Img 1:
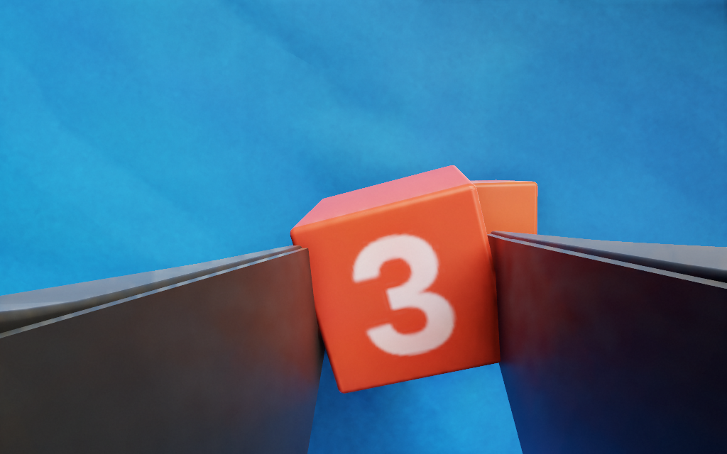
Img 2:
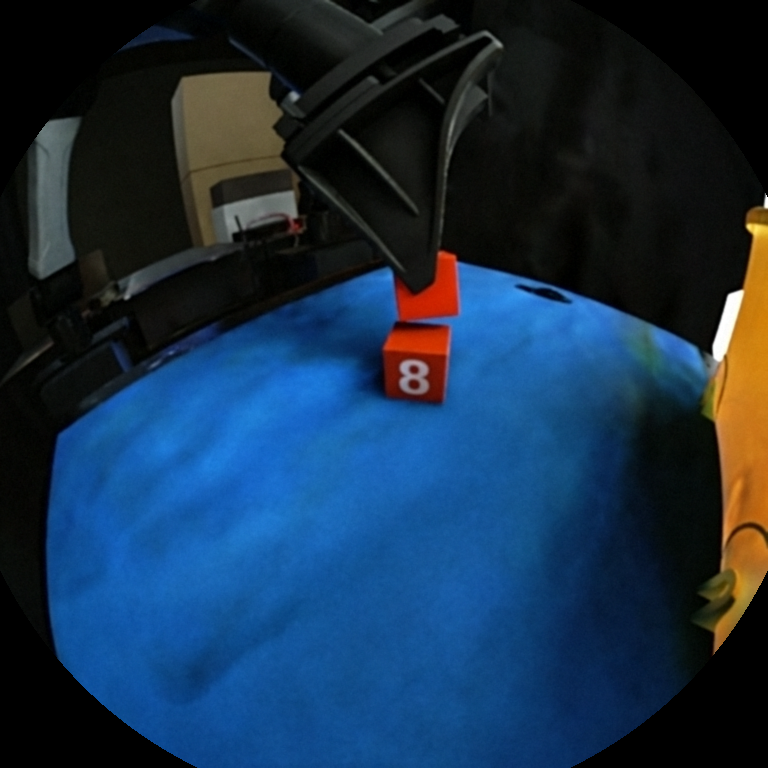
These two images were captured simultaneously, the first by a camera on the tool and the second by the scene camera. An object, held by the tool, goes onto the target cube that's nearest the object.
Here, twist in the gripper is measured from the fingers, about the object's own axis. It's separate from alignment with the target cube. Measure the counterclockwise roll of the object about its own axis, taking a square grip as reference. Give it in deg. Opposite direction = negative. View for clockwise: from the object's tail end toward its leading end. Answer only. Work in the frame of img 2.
10.6
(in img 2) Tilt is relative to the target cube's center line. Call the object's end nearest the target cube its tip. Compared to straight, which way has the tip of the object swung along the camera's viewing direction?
Toward the camera
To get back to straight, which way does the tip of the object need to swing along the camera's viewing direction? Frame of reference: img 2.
Away from the camera
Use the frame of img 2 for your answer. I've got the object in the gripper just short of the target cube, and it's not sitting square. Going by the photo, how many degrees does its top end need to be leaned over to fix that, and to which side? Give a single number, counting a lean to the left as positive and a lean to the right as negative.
-5.4°
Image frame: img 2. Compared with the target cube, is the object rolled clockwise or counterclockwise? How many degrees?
Counterclockwise, 13.6°
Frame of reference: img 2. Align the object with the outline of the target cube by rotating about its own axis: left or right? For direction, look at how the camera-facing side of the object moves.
Left
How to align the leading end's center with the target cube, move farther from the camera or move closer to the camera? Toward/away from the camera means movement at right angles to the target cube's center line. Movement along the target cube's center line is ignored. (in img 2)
Closer
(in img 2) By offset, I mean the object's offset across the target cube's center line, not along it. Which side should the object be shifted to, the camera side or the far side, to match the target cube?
The camera side, 16.8 mm.
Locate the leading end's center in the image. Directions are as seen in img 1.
(403, 247)
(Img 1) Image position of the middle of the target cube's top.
(474, 247)
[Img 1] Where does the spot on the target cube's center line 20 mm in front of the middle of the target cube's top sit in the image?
(502, 264)
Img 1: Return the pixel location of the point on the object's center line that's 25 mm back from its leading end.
(403, 286)
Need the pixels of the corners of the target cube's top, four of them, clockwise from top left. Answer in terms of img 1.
(409, 184), (539, 181), (537, 308), (411, 313)
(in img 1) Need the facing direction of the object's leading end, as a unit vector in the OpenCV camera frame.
[0.09, -0.22, 0.97]
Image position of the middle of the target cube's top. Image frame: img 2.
(418, 335)
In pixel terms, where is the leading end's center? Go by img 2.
(426, 311)
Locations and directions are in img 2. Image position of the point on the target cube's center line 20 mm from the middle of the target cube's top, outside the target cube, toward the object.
(418, 296)
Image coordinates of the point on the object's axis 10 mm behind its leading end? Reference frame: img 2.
(424, 292)
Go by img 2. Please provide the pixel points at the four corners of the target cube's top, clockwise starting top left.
(394, 320), (450, 324), (447, 353), (381, 348)
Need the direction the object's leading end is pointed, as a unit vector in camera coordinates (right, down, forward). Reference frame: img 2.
[0.14, 0.86, 0.48]
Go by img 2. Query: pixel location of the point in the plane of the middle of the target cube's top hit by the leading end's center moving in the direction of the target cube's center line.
(426, 320)
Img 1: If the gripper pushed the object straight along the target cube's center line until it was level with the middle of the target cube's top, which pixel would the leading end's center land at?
(400, 243)
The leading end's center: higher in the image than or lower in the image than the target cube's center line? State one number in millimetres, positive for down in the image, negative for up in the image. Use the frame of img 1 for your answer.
-1.1
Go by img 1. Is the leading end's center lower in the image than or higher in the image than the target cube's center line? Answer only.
Higher
